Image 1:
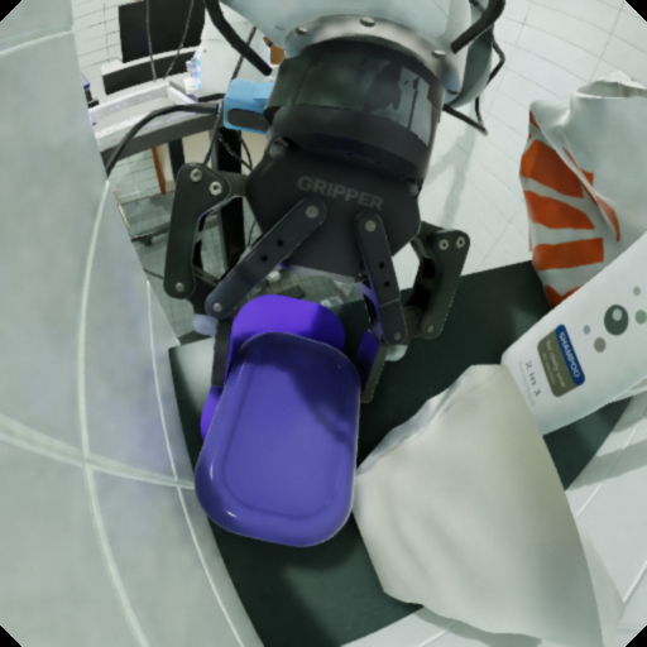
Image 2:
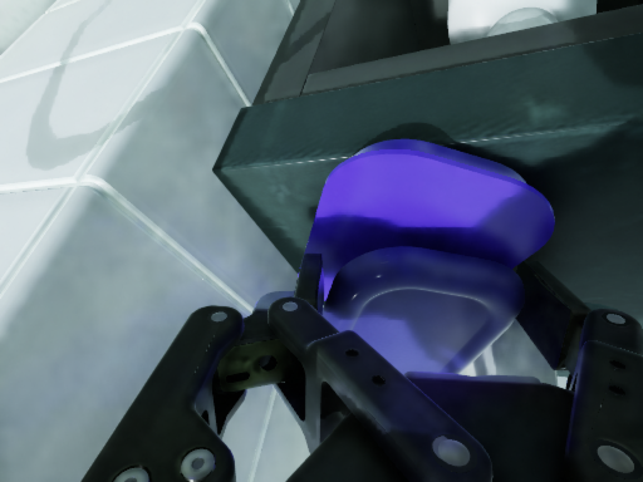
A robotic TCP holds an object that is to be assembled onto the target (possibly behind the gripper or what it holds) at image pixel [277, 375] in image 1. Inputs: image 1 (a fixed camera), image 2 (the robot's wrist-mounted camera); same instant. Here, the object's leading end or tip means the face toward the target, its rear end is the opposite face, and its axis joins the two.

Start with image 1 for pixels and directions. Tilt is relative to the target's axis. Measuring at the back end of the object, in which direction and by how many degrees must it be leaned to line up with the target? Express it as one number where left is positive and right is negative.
+9°

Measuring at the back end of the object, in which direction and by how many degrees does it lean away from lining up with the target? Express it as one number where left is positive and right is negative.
-9°

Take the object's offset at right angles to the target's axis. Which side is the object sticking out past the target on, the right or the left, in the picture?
right

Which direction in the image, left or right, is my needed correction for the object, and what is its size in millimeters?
Left, 7 mm

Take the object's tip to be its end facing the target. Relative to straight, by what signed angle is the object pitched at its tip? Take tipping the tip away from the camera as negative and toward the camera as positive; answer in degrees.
+13°

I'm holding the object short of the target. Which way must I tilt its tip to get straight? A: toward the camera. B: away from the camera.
B

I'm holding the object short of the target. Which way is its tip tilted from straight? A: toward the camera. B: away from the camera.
A

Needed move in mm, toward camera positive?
-33 mm

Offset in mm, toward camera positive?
33 mm

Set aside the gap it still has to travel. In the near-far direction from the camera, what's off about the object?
It's too near the camera.
